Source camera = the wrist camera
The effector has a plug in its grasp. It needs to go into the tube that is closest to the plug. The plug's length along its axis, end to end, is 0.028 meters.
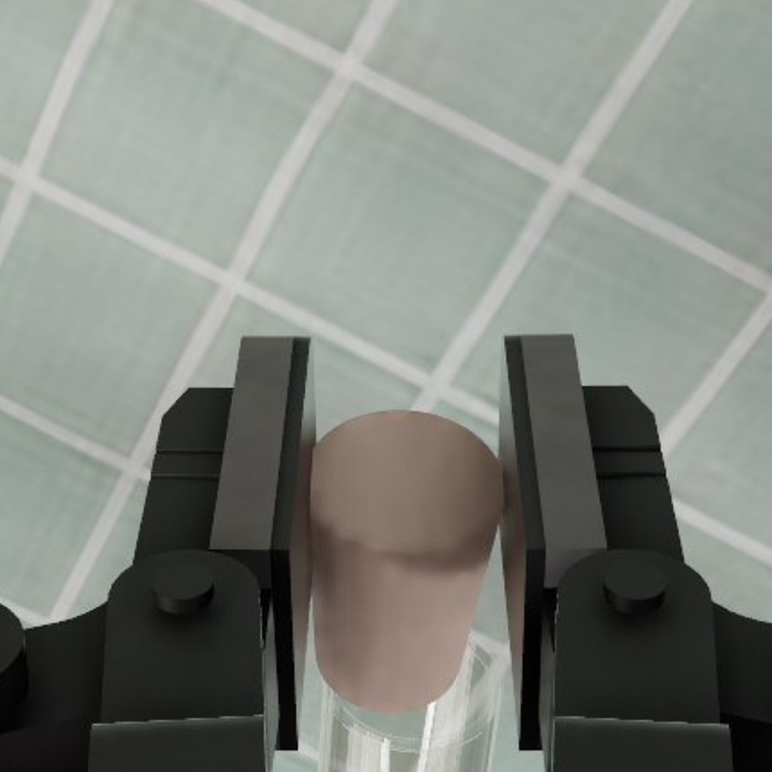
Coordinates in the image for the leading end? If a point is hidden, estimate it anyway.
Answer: (388, 657)
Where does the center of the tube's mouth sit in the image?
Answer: (413, 678)
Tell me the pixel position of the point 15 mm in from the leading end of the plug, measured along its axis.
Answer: (396, 563)
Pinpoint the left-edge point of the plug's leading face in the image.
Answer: (314, 650)
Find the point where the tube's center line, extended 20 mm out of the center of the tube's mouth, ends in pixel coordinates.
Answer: (428, 537)
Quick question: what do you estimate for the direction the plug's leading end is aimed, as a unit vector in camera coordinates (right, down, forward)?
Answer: [-0.04, 0.70, 0.71]
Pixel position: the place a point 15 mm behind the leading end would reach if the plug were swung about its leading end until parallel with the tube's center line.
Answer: (398, 551)
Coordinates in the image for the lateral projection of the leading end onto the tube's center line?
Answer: (414, 662)
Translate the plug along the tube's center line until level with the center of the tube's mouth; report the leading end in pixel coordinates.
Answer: (386, 674)
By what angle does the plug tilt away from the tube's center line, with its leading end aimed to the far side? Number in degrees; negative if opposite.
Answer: 7
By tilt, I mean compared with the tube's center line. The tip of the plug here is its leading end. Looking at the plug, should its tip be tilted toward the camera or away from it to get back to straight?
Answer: toward
